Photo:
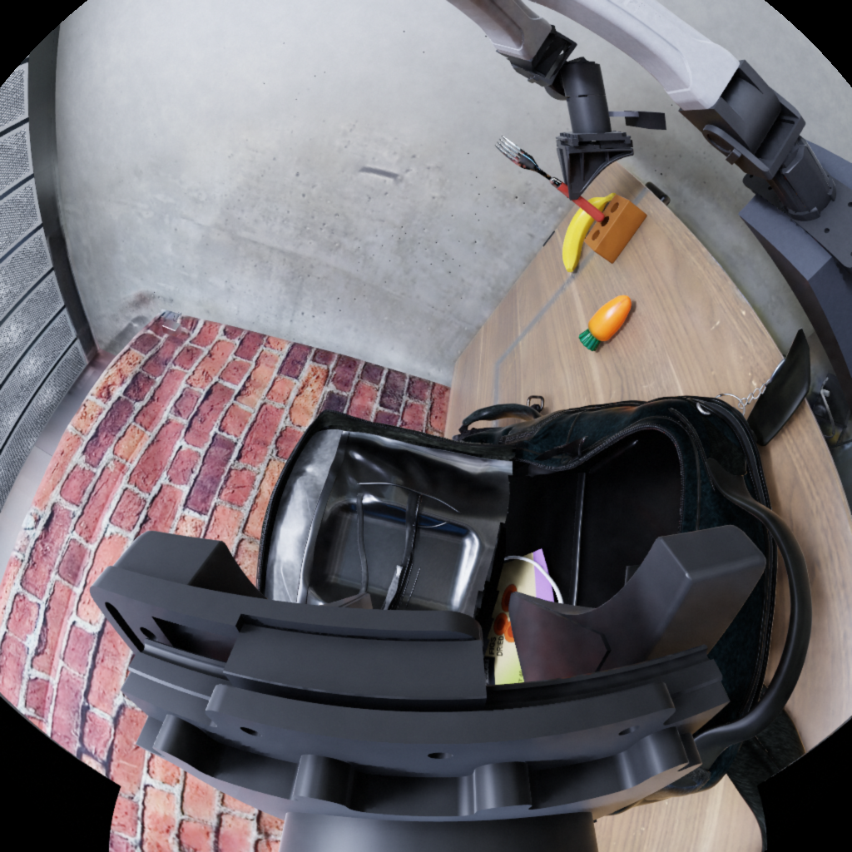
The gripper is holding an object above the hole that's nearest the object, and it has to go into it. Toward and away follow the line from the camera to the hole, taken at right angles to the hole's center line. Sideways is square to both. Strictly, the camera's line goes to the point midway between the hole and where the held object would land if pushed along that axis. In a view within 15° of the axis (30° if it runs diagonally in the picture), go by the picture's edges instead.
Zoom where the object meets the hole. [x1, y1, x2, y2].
[550, 150, 650, 250]
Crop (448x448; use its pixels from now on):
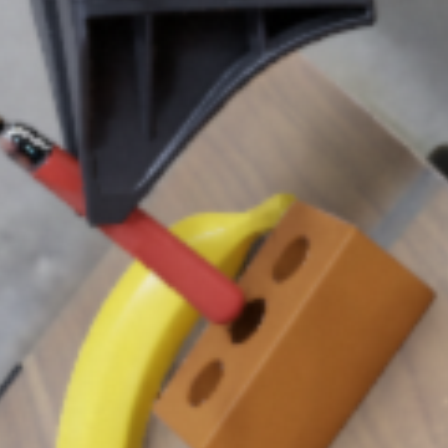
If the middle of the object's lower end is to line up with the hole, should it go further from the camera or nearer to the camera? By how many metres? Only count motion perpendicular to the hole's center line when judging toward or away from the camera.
Can't tell exactly from this view: somewhere between 0.005 m nearer and 0.008 m further. I'd look again from closer, or from another side.
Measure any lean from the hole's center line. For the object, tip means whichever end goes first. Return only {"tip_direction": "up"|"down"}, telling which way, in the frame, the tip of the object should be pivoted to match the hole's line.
{"tip_direction": "up"}
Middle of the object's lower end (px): [236, 314]
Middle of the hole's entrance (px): [247, 321]
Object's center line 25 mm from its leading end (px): [183, 268]
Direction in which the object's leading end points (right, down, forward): [0.85, 0.45, 0.26]
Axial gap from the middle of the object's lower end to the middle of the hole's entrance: 0.005 m
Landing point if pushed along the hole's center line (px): [246, 321]
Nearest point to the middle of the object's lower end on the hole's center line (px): [237, 313]
